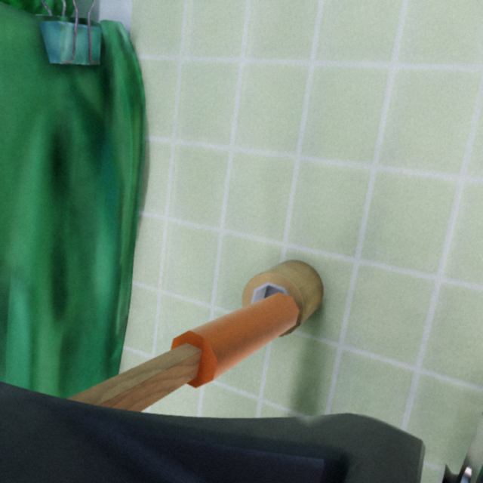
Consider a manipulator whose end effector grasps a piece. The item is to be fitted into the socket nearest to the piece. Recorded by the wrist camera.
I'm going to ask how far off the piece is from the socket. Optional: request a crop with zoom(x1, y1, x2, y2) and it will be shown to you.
zoom(210, 250, 360, 400)
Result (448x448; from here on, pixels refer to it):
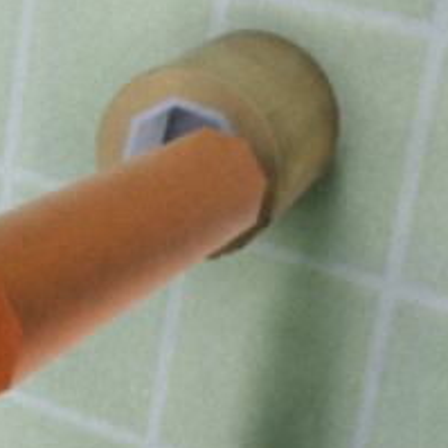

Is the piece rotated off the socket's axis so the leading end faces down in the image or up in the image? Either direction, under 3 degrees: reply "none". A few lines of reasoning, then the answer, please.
Leading end at [213, 183]
50 mm back along its center line: [59, 266]
If it were straight, that would be at [60, 303]
The difference has a component of 35.6 px up in the image
At about 8.23 px/mm, that's 35.6 / 8.23 = 4.3 mm
Its back end leans asin(4.3 / 50) = 5° that way, so its leading end points down in the image
So: Down
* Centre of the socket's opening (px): [183, 164]
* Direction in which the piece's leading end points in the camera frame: [0.44, -0.05, 0.90]
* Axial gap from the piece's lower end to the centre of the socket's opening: 9.4 mm
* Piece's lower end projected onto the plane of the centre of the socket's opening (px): [234, 166]
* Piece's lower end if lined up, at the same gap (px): [161, 180]
